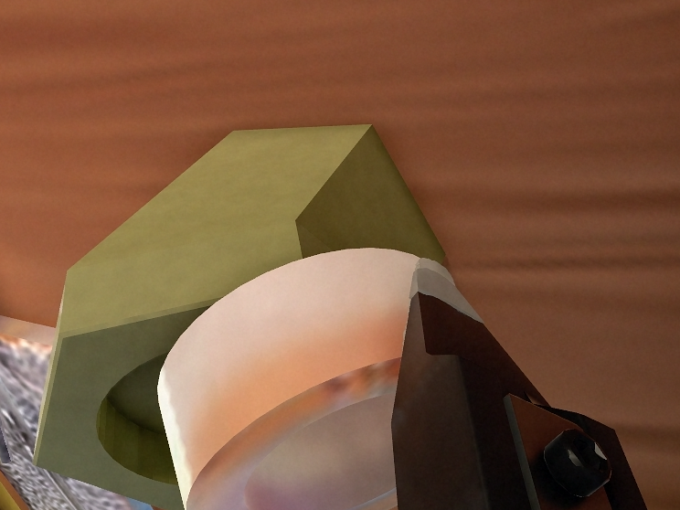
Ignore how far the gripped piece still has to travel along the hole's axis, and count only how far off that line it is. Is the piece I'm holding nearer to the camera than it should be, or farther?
It's nearer than it should be.

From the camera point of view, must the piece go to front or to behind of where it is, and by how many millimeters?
To behind, 25.2 mm

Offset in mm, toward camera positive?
25.2 mm

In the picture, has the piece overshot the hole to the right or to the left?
It has overshot to the right.

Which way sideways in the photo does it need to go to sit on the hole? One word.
left

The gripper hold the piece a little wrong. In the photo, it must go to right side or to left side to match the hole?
Left side

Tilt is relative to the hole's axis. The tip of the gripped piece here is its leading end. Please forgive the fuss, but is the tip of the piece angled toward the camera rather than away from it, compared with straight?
Yes

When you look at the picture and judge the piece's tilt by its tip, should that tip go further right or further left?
The tip should go further right.

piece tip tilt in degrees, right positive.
-11

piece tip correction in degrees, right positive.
11
